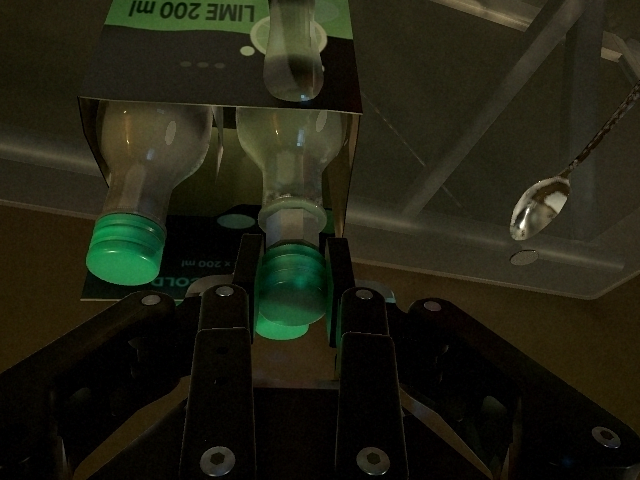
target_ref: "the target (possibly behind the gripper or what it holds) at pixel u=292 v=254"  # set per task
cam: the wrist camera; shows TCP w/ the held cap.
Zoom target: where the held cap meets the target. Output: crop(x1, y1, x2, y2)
crop(220, 210, 360, 350)
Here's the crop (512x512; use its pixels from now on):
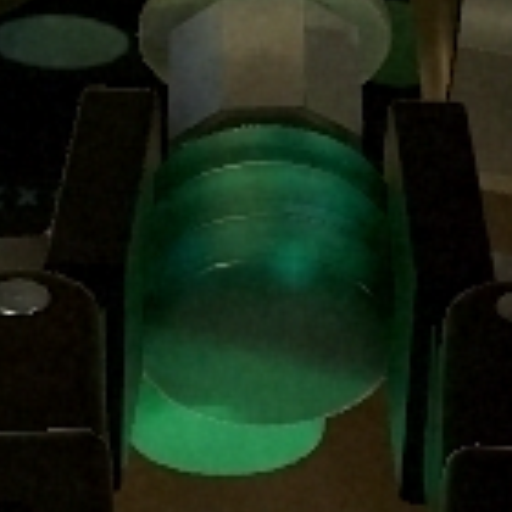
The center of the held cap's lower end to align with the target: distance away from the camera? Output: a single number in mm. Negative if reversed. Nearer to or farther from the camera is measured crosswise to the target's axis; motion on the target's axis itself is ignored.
-1.9
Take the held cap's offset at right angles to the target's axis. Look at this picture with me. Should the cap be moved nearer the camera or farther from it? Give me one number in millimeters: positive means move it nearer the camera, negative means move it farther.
+1.9 mm
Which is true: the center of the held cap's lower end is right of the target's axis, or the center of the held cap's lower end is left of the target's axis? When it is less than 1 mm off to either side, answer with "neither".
neither
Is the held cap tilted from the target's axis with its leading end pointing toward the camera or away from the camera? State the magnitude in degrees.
away, 14°
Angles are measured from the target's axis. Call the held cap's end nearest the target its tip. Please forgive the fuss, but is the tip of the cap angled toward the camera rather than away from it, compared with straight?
No
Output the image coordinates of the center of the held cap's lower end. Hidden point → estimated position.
(266, 218)
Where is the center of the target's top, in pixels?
(266, 161)
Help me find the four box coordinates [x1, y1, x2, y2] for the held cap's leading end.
[136, 123, 396, 305]
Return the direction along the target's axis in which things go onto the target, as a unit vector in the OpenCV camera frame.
[-0.03, -0.83, 0.56]
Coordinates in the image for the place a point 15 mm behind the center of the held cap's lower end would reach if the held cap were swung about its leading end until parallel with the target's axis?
(266, 357)
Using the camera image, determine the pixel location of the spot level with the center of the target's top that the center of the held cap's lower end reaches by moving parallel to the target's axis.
(266, 171)
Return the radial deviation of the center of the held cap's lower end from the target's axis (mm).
1.9 mm
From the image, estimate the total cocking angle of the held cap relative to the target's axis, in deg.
14°
